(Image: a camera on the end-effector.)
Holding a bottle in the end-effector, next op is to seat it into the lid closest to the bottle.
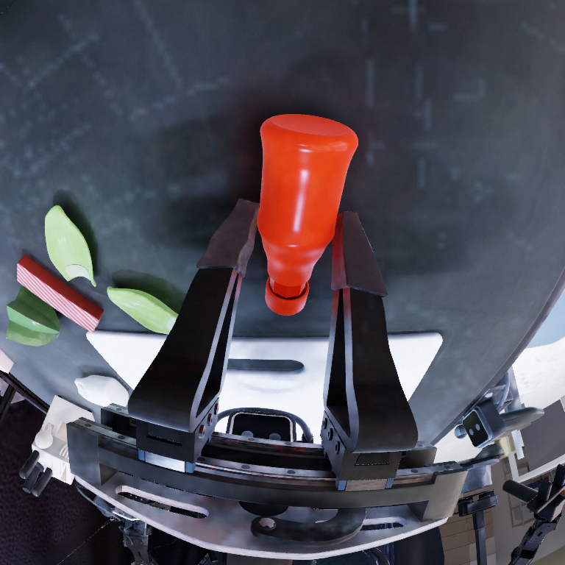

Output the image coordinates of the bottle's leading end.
[287, 284]
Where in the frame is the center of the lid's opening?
[288, 284]
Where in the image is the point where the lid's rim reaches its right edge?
[306, 287]
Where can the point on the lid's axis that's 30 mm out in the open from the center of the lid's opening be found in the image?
[296, 235]
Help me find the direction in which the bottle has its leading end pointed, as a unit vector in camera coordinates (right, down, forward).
[-0.09, 0.69, 0.72]
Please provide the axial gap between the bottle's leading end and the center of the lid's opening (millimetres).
4 mm
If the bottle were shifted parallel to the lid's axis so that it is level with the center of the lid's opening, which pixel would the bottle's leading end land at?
[286, 290]
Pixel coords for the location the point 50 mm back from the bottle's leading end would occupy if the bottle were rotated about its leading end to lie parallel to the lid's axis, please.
[303, 188]
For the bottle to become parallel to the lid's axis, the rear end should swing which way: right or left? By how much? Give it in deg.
right, 0.8°
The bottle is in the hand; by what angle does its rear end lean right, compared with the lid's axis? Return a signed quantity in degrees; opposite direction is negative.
-0.8
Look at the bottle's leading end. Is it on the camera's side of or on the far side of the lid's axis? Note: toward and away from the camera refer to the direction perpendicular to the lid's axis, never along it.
camera's side
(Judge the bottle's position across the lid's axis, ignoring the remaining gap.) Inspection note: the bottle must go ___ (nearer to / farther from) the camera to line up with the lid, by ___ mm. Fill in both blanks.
Farther from, 4 mm
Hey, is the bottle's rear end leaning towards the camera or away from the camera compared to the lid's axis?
away
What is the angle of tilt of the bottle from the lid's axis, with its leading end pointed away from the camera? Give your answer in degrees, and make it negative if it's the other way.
-3.4
